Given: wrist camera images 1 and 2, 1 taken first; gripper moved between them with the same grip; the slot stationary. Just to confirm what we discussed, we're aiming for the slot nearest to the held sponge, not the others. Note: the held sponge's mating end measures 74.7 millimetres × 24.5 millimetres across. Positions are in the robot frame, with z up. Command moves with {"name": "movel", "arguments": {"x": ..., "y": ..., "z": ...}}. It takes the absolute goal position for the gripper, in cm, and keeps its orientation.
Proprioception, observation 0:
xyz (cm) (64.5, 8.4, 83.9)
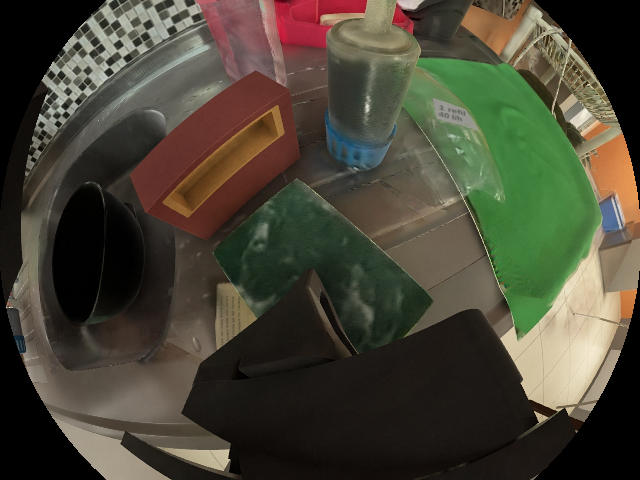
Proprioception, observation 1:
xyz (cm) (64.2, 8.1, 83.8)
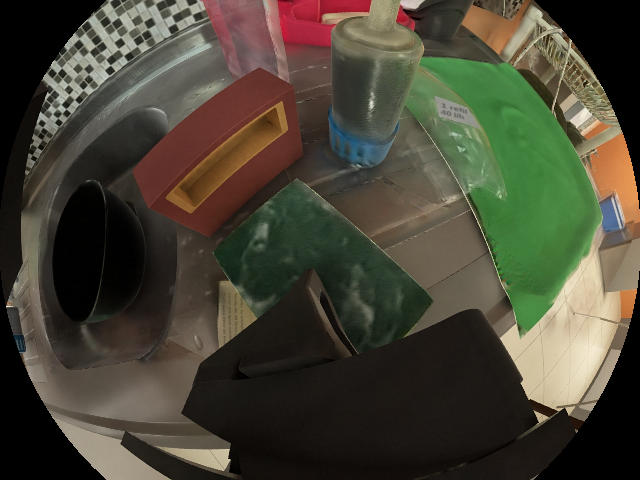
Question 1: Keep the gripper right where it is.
{"name": "movel", "arguments": {"x": 64.2, "y": 8.1, "z": 83.8}}
